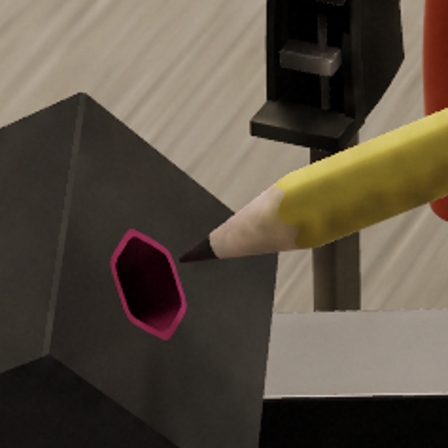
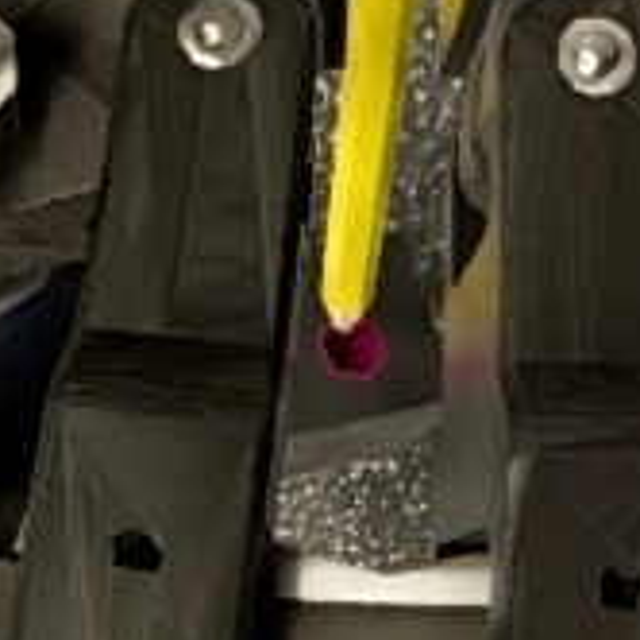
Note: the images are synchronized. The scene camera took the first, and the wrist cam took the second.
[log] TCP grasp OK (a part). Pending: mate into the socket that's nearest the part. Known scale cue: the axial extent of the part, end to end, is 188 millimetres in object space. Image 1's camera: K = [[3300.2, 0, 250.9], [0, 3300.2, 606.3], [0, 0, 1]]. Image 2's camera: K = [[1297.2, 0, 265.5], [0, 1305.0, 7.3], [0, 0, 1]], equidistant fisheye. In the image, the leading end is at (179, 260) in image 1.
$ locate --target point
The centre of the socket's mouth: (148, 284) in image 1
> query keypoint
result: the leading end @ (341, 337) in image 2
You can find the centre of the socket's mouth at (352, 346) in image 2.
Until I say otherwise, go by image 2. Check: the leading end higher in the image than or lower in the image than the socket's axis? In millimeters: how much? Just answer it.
Higher, 0.3 mm

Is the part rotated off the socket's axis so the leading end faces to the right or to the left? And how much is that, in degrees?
Right, 12°

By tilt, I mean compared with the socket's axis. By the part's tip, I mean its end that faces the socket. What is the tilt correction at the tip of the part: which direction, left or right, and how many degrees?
Left, 12°

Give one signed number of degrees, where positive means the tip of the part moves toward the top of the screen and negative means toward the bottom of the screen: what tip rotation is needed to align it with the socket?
7

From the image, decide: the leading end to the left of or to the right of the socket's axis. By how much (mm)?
Left, 2.4 mm

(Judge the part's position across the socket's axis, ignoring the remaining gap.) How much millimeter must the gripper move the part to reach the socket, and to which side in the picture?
2.4 mm to the right
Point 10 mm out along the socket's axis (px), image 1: (231, 251)
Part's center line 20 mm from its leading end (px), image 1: (369, 183)
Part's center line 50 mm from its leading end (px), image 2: (367, 133)
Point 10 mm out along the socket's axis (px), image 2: (371, 321)
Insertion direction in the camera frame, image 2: [-0.22, 0.58, 0.78]
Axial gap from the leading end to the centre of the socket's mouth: 2.7 mm
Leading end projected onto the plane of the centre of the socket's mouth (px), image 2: (337, 343)
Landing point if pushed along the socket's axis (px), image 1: (157, 269)

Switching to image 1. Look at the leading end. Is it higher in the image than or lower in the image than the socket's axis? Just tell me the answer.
Higher

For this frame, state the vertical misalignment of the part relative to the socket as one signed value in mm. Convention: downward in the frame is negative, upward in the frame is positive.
+1.0 mm
